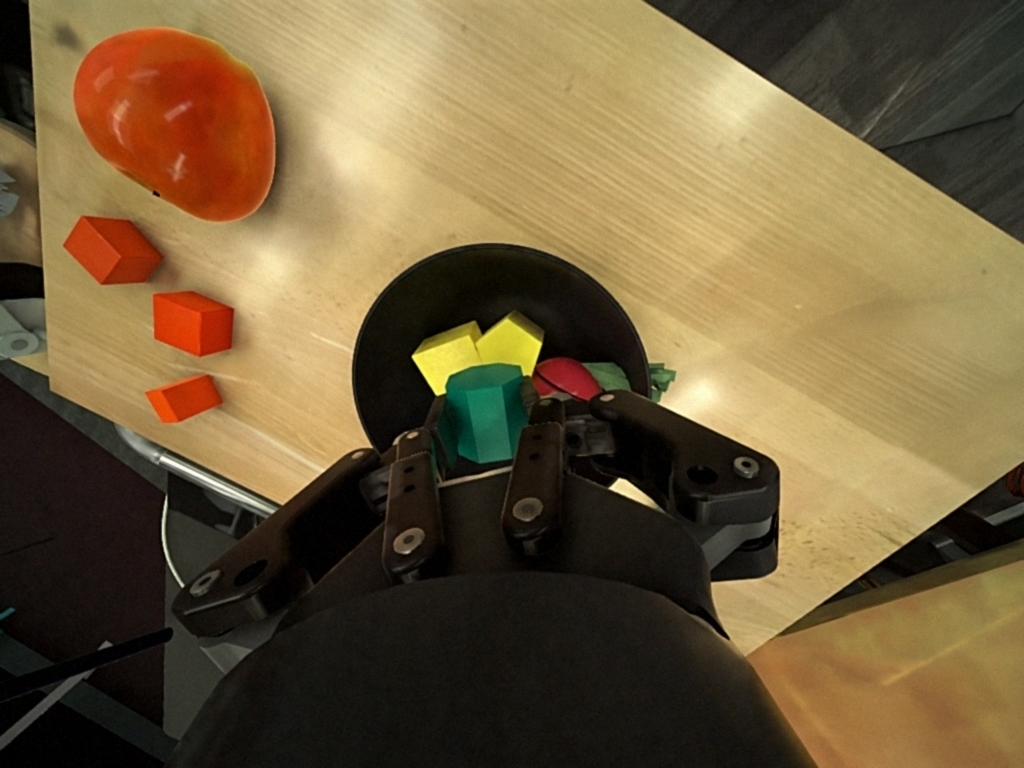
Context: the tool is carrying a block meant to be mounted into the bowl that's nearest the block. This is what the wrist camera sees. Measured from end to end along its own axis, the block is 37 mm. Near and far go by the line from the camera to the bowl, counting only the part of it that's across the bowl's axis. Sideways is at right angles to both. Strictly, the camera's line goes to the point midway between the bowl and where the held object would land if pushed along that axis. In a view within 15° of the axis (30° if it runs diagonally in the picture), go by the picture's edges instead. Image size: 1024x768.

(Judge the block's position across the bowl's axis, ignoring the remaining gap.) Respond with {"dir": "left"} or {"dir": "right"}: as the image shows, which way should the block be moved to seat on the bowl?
{"dir": "right"}

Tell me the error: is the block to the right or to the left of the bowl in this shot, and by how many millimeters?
To the left, 4.2 millimeters

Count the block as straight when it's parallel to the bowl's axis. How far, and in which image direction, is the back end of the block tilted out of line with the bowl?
9° to the right

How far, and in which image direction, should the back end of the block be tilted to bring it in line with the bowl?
9° to the left

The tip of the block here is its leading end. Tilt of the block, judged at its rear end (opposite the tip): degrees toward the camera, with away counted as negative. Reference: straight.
5°

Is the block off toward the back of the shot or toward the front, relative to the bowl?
Toward the front
